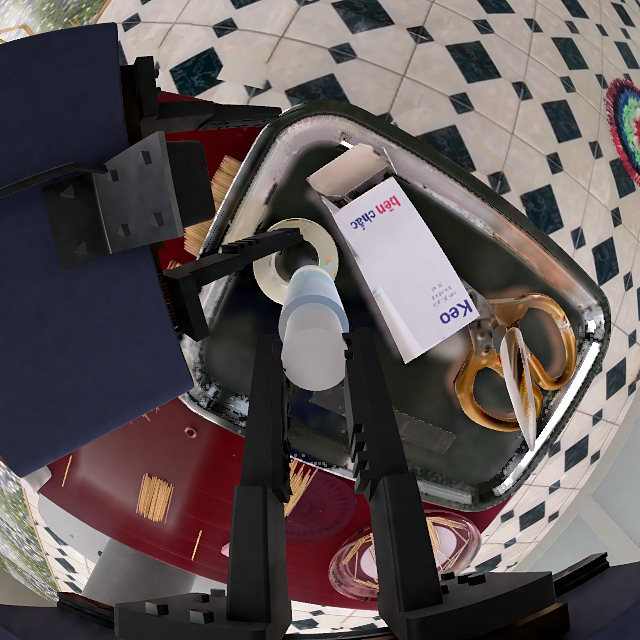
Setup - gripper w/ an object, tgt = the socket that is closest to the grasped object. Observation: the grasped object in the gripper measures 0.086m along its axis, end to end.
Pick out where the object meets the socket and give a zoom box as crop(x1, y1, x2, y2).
crop(240, 210, 390, 360)
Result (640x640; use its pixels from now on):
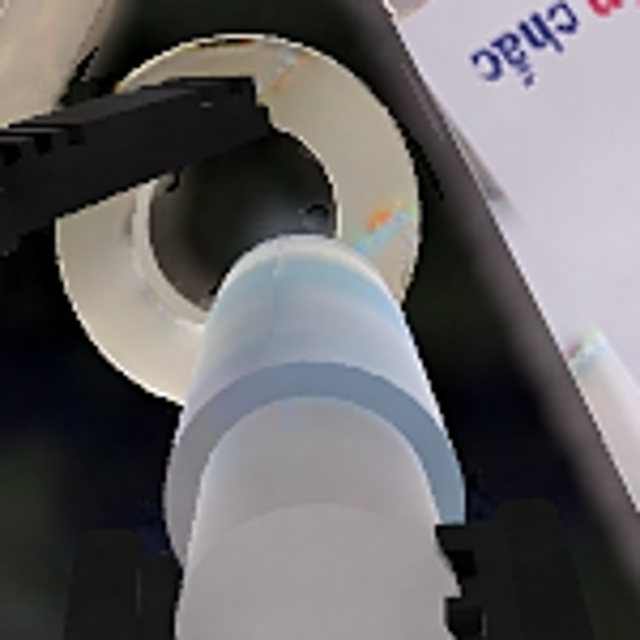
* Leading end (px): (305, 325)
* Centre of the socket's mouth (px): (235, 224)
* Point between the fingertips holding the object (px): (322, 603)
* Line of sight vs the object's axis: 12°
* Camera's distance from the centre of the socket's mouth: 17.9 cm
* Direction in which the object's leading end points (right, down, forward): [-0.03, -0.31, 0.95]
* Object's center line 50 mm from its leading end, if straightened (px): (306, 400)

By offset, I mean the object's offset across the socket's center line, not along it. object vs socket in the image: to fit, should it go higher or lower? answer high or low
high

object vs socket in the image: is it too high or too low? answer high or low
low

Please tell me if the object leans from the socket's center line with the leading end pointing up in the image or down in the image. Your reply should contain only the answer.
Up

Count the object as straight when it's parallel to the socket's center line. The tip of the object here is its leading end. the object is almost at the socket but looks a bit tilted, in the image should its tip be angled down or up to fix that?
its tip should be angled down.

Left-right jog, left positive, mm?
8.8 mm
